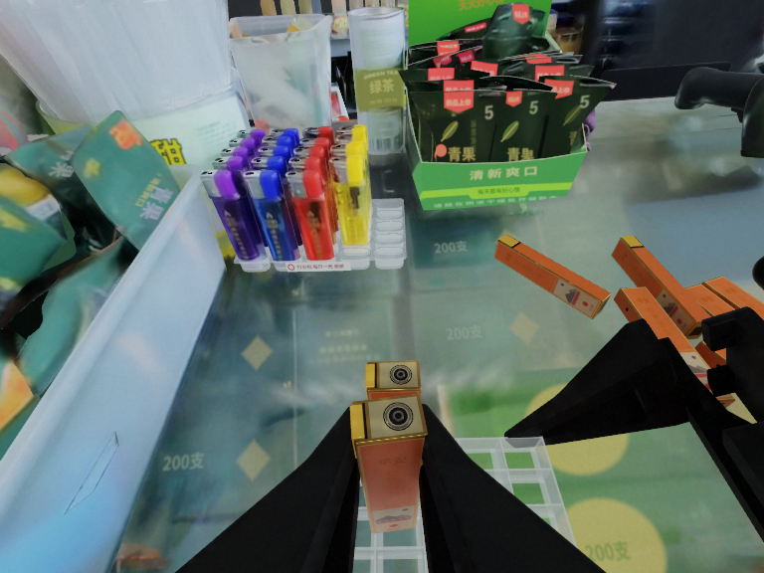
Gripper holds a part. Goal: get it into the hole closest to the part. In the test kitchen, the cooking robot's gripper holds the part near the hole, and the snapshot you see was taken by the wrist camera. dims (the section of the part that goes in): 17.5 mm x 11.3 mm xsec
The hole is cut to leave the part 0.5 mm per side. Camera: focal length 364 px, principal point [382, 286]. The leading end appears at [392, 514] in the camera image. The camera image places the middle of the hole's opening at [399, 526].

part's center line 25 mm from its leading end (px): [391, 493]
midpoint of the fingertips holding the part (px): [388, 420]

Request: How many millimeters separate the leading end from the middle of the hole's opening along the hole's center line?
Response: Can't tell exactly when looking along the axis: roughly 0 to 17 mm. A look from the side would settle it.
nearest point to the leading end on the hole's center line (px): [399, 522]
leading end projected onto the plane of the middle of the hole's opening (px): [392, 519]

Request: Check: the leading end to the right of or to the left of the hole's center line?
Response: left

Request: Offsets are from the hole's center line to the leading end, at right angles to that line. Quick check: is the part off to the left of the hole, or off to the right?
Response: It's off to the left.

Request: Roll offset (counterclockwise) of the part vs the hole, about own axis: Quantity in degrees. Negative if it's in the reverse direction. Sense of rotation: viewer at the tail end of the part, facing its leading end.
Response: 7

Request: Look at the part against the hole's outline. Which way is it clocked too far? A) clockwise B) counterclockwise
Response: B

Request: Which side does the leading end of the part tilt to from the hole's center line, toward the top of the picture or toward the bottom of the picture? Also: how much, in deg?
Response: down, 1°

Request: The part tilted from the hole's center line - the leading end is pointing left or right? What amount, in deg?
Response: left, 1°

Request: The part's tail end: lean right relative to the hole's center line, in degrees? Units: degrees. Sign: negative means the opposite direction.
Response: 1

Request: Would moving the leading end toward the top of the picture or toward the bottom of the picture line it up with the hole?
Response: down

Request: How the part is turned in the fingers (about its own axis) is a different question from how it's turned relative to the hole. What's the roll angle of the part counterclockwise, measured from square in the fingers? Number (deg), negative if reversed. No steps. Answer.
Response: 7
